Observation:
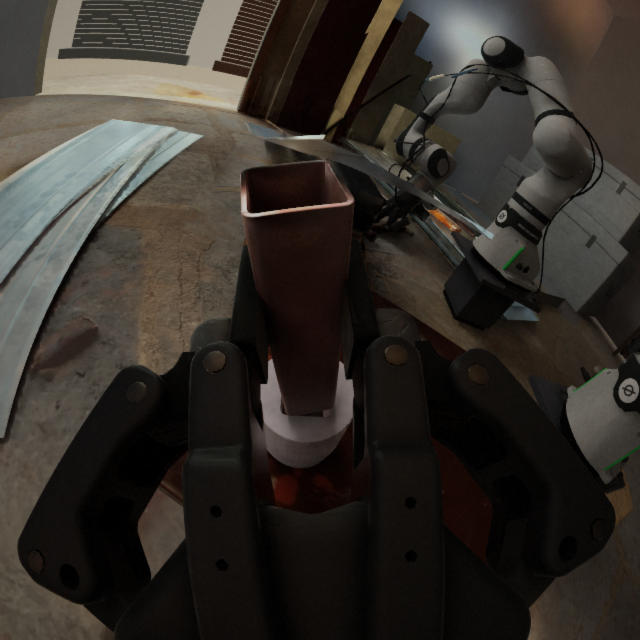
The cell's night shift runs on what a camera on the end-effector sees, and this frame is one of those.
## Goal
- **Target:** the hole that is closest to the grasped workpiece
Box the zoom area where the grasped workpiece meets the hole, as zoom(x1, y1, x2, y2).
zoom(190, 280, 380, 470)
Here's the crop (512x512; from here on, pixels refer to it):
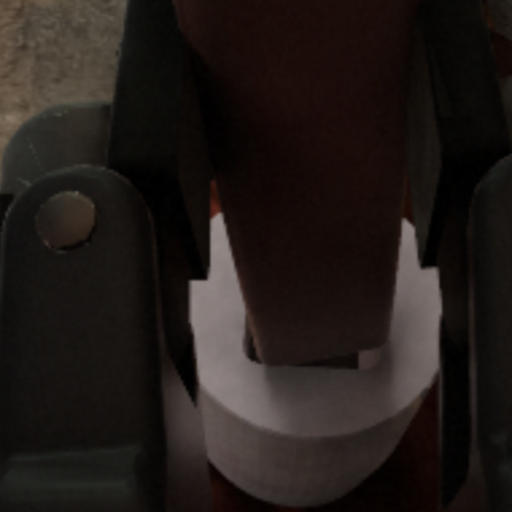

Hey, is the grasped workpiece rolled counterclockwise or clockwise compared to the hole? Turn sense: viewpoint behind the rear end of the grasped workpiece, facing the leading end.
counterclockwise

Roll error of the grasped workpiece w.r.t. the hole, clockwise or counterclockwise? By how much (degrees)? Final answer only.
counterclockwise, 13°

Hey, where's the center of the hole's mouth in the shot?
(313, 302)

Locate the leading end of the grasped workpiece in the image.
(314, 296)

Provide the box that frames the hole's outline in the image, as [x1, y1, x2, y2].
[241, 238, 380, 370]

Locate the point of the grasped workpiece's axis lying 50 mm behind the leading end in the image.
(301, 136)

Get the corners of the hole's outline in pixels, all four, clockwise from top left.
(252, 238), (380, 246), (380, 370), (241, 362)

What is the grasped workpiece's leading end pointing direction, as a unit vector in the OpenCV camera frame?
[0.00, 0.61, 0.79]

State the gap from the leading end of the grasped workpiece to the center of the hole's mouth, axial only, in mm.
2.4 mm

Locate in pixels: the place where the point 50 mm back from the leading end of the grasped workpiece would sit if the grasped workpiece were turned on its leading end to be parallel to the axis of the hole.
(339, 137)

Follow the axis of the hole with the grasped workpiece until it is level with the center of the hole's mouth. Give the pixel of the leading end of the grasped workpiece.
(313, 302)

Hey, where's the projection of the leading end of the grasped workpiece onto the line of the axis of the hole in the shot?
(314, 297)

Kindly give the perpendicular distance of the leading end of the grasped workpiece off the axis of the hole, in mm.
0.1 mm
